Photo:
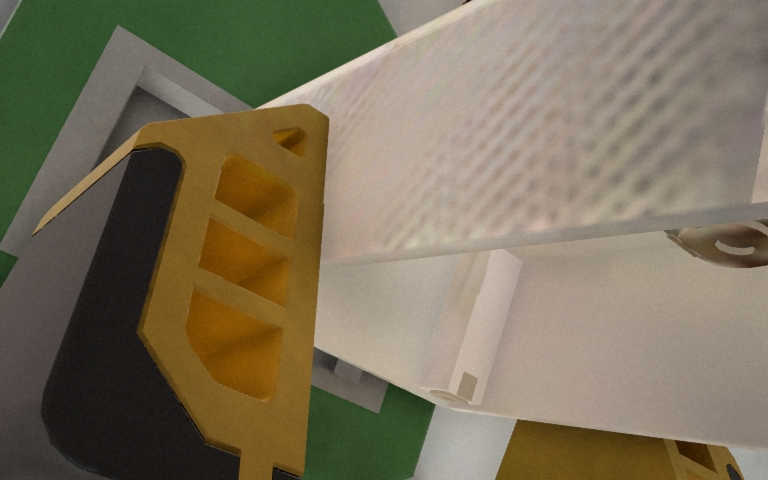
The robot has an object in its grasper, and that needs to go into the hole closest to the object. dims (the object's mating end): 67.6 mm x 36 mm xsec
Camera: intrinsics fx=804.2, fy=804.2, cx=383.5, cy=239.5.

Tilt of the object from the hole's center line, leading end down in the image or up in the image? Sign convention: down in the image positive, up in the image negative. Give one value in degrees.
0
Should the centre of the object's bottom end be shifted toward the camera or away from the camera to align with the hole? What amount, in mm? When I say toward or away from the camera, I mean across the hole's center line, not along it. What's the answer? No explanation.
Toward, 15 mm
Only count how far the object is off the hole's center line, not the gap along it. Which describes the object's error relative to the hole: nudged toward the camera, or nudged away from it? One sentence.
It's nudged away from the camera.
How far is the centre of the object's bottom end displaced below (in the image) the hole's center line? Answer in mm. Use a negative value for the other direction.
+9
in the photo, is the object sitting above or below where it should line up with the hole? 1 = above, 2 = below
2
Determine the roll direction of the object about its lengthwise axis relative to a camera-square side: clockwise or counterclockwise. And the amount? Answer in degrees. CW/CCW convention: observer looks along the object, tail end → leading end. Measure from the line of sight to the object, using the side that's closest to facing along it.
Clockwise, 28°
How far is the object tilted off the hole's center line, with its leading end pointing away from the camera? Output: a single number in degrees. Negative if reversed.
+1
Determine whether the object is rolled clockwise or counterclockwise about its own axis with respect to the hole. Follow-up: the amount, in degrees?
0°
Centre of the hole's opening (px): x=257, y=234
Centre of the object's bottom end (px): x=355, y=269
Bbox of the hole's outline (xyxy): [52, 63, 413, 383]
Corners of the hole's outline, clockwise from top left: x=142, y=63, x=413, y=226, x=358, y=383, x=52, y=245
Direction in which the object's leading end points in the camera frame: [-0.56, 0.06, 0.83]
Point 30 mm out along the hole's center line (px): x=334, y=222
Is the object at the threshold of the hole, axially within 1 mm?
No
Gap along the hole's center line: 12 mm
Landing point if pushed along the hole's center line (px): x=325, y=271
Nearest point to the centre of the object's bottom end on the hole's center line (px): x=286, y=230
